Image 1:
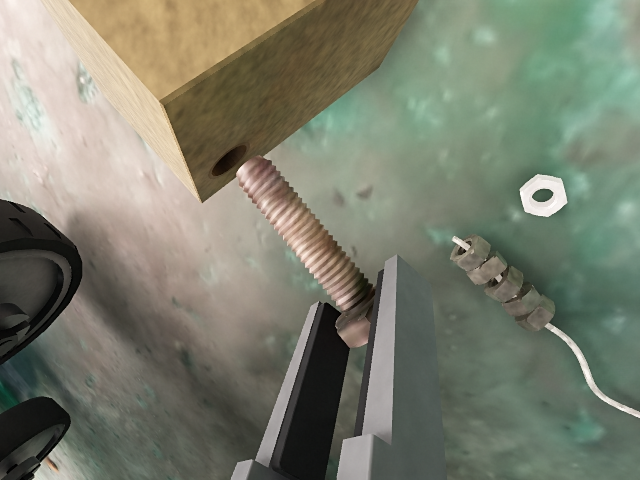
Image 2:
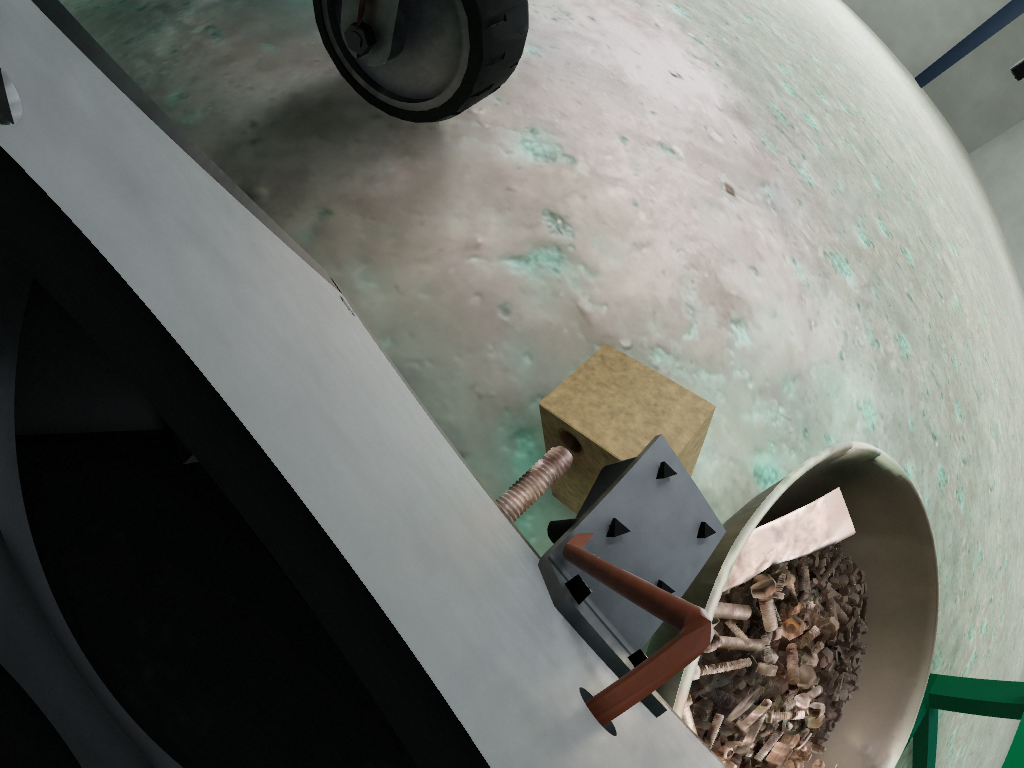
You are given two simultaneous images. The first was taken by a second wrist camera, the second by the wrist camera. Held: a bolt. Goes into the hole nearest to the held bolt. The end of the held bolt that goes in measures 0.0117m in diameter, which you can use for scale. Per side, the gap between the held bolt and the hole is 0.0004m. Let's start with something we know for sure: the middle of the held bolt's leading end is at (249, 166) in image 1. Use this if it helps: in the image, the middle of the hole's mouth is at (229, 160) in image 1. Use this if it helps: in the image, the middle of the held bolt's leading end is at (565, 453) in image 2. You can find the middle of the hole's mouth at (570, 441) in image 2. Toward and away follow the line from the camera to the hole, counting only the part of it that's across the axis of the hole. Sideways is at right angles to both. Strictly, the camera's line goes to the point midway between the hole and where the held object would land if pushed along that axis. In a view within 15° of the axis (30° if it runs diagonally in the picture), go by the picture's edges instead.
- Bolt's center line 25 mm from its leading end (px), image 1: (305, 234)
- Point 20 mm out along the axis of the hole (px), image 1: (277, 214)
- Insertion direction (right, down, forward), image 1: [-0.67, -0.75, -0.02]
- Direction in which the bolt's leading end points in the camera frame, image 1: [-0.63, -0.77, 0.01]
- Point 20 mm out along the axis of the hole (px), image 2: (538, 472)
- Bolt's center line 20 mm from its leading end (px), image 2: (533, 484)
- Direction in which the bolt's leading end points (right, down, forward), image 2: [0.70, -0.57, 0.43]
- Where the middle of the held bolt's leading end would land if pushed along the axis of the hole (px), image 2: (572, 446)
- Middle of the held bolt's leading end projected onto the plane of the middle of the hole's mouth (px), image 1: (237, 153)

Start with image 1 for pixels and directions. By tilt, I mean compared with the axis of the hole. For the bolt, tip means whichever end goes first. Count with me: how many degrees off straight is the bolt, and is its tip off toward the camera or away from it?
2.0 degrees, away from the camera.

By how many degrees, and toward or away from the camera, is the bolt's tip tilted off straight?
2.0 degrees, away from the camera.

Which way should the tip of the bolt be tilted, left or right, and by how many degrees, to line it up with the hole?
Left, 2.5 degrees

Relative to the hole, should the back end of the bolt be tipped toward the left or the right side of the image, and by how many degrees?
Toward the right side, 2.5 degrees
